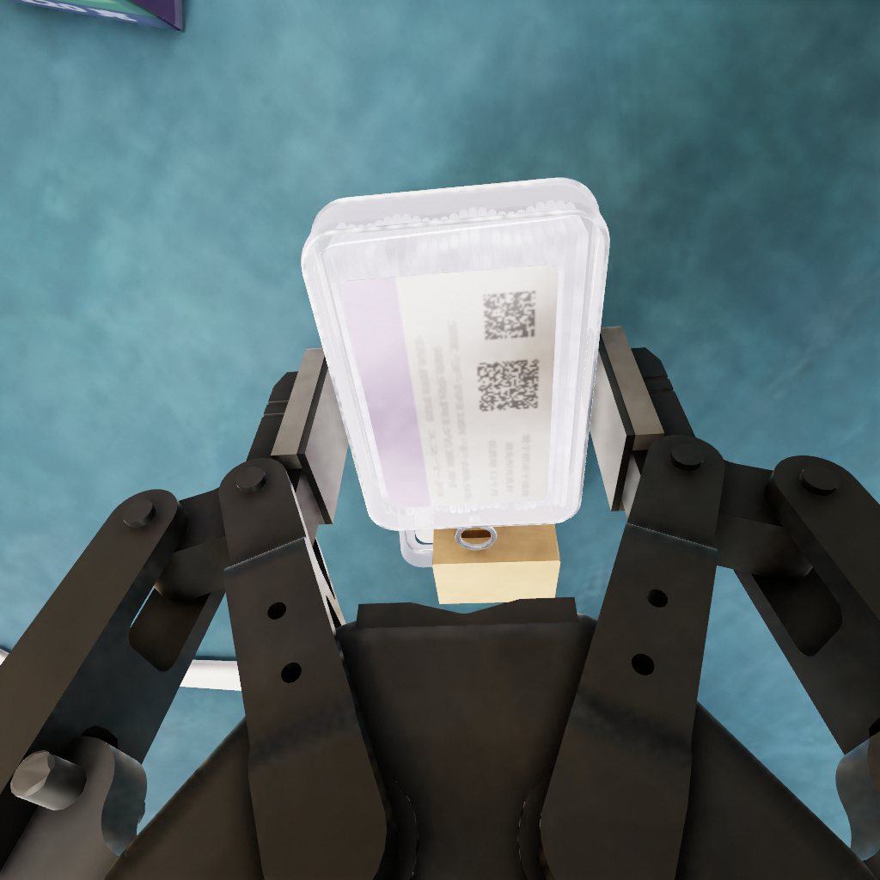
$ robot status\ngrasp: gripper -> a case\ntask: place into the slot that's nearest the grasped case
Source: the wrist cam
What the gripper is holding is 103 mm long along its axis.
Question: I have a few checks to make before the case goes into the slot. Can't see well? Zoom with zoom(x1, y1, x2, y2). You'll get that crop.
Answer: zoom(400, 470, 550, 620)
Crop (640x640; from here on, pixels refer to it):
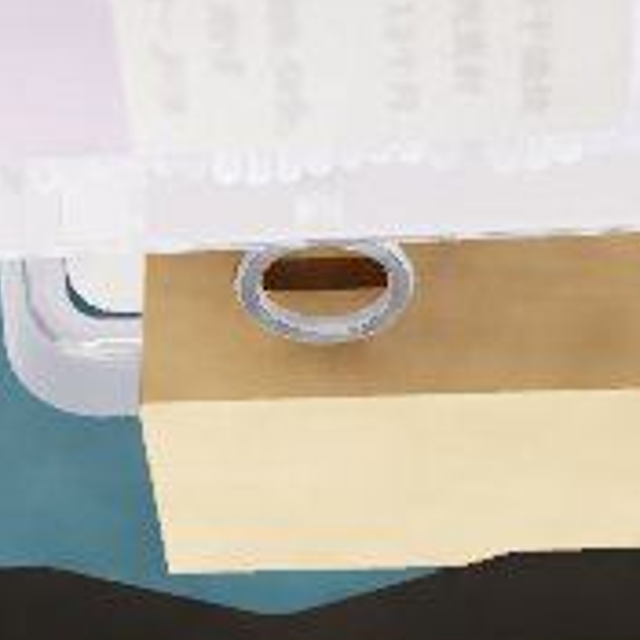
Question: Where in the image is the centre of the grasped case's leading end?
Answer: (329, 338)
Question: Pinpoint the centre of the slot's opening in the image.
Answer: (321, 274)
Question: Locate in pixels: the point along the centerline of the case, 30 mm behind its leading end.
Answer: (305, 45)
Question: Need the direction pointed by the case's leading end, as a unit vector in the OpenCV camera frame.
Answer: [0.10, 0.75, 0.65]
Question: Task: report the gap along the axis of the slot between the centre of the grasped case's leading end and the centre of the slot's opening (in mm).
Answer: 1.2 mm
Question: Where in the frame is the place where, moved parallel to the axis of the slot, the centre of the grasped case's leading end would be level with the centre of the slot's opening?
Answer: (329, 346)
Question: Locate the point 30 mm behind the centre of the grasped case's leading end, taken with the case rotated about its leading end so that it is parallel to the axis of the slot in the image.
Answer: (314, 88)
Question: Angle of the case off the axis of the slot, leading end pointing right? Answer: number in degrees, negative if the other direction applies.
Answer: 1
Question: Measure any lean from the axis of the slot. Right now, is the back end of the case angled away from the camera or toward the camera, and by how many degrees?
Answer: Away from the camera, 7 degrees
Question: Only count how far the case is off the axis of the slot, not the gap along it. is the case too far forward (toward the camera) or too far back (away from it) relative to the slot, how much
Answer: too far forward, 6.2 mm
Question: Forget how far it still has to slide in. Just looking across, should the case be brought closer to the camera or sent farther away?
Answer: farther away
